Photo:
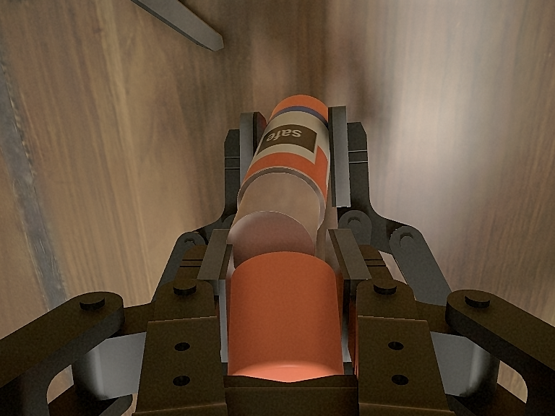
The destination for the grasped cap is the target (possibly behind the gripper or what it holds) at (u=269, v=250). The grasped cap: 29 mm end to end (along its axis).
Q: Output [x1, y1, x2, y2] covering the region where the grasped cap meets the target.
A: [140, 146, 410, 416]
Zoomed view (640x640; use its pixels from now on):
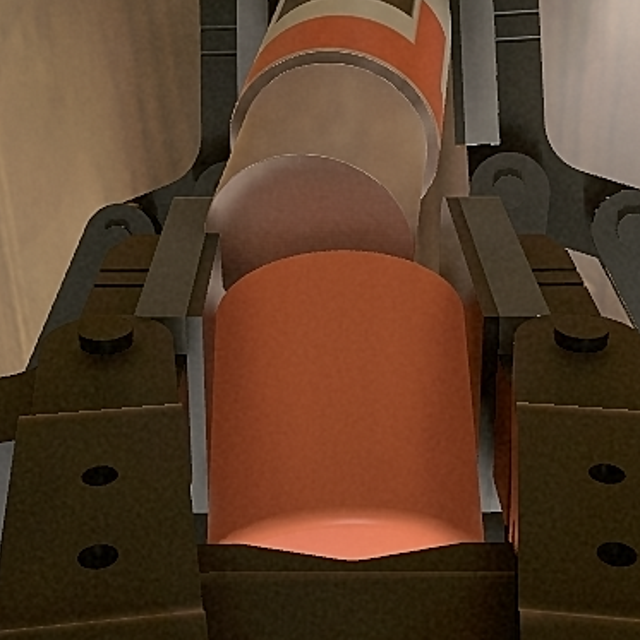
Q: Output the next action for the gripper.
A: Tilt the grasped cap's back end 11° left and 21° toward the camera, pivoting on its leading end. Move the grasped cap 5 mm left and 4 mm toward the camera. Then slide it straight on.
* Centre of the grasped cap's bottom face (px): [339, 320]
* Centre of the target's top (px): [308, 247]
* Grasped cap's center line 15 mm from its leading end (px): [343, 446]
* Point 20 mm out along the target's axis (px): [280, 357]
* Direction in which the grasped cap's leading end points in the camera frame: [-0.01, -0.77, 0.63]
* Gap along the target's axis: 6 mm
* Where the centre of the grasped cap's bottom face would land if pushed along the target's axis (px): [346, 286]
